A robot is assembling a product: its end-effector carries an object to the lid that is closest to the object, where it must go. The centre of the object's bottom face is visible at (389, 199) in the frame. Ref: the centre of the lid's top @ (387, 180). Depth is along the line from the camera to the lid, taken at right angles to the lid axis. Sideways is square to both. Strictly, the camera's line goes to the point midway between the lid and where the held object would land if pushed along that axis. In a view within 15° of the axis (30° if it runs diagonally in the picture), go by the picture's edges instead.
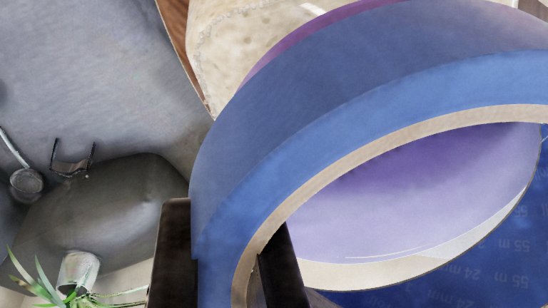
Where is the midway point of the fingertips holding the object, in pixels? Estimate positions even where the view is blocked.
(220, 229)
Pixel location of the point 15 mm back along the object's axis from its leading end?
(414, 246)
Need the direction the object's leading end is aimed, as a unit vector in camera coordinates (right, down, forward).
[-0.15, -0.60, 0.78]
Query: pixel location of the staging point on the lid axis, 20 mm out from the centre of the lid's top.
(410, 240)
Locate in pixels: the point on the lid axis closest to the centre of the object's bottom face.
(400, 214)
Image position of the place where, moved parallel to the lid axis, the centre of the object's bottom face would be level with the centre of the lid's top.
(376, 164)
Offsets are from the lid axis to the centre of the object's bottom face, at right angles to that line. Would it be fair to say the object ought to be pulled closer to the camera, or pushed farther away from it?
pushed
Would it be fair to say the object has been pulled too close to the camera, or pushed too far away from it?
pulled
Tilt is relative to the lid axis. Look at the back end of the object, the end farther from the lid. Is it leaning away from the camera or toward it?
Toward it
